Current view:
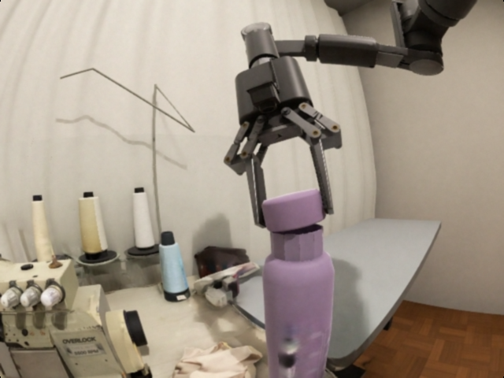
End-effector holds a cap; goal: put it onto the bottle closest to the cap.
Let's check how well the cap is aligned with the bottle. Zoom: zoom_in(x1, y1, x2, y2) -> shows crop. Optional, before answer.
zoom_in(250, 170, 350, 270)
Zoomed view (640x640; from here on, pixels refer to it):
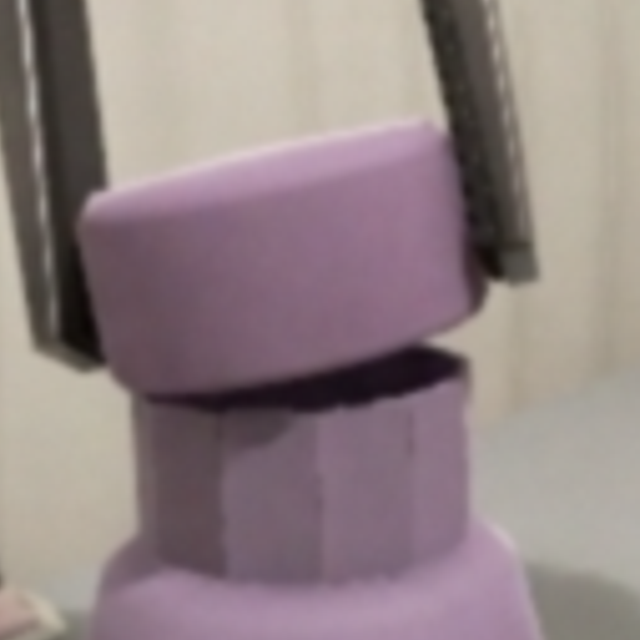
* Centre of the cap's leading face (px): [300, 339]
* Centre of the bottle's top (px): [301, 372]
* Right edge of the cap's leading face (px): [488, 296]
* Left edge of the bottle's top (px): [131, 381]
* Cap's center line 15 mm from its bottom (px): [278, 238]
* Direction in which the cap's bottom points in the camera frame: [0.23, 0.97, -0.03]
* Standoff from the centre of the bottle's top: 5 mm
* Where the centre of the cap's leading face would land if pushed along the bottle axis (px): [302, 373]
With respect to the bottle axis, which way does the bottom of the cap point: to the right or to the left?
Right
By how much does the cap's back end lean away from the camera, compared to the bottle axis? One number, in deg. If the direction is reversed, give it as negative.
+1
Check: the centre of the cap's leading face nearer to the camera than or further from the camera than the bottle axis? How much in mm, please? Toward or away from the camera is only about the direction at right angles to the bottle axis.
Unclear from this view: somewhere between 5 mm nearer and 10 mm further. A closer look or another angle would help.
